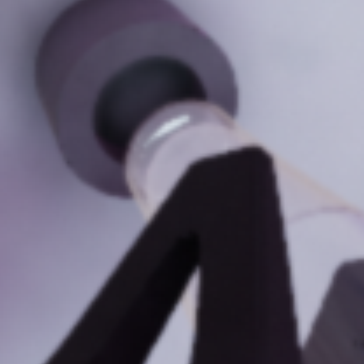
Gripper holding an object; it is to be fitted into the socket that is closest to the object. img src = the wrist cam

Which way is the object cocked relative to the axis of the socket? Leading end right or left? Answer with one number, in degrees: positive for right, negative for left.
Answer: -2
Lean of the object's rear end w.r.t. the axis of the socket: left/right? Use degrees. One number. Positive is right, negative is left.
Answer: 2
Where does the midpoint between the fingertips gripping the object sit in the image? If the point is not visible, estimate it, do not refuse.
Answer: (307, 211)
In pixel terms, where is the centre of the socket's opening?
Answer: (151, 112)
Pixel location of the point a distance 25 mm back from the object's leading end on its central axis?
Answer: (230, 214)
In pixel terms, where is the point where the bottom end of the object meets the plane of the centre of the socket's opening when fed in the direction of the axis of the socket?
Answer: (158, 123)
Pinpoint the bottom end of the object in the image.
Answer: (180, 153)
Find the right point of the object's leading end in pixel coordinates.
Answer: (235, 142)
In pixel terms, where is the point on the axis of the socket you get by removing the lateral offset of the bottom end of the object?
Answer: (172, 142)
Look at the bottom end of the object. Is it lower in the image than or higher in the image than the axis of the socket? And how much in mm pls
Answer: 2.7 mm lower
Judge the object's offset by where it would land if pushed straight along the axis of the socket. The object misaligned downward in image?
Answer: Yes
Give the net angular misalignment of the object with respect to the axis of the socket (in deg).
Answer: 2
